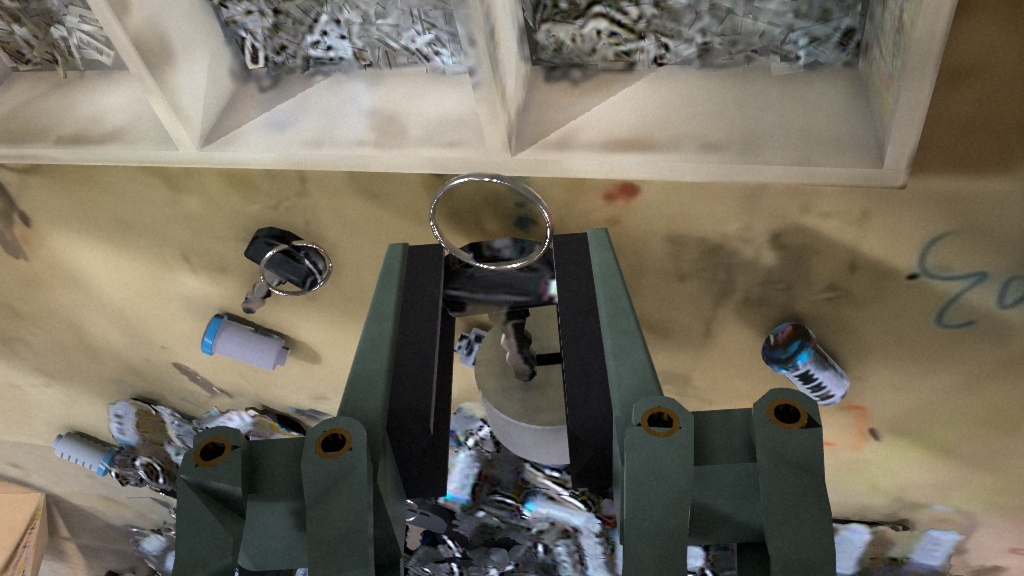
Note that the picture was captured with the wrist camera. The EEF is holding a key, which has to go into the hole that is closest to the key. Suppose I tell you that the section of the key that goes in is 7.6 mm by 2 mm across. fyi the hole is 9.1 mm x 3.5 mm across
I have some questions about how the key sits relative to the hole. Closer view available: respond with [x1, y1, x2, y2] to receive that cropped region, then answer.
[440, 290, 580, 430]
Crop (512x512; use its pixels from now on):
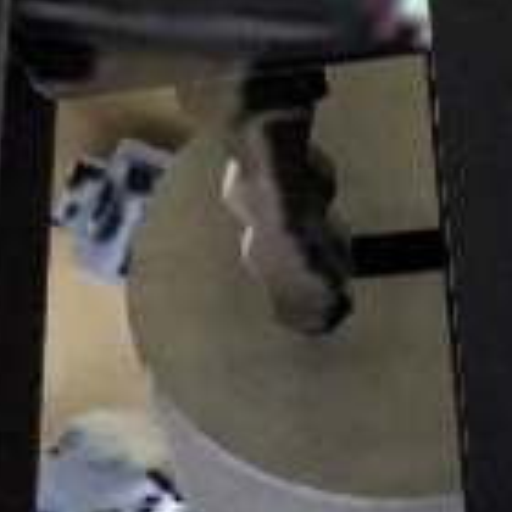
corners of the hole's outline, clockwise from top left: [349, 238], [471, 226], [474, 265], [350, 276]
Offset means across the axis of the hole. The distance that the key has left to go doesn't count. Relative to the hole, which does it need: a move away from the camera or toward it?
away
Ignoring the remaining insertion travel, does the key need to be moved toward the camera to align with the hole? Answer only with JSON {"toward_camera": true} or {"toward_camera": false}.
{"toward_camera": false}
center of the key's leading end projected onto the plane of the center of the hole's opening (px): [319, 331]
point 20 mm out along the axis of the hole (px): [378, 76]
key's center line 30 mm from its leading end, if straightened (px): [255, 52]
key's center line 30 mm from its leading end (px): [255, 91]
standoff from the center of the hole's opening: 1.0 mm
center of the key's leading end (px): [317, 323]
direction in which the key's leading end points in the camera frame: [0.15, 0.58, 0.80]
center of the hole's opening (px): [411, 251]
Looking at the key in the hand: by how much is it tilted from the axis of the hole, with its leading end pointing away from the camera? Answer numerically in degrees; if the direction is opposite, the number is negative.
6
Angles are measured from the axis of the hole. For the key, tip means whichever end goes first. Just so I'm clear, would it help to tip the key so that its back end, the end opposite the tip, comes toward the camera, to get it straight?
No
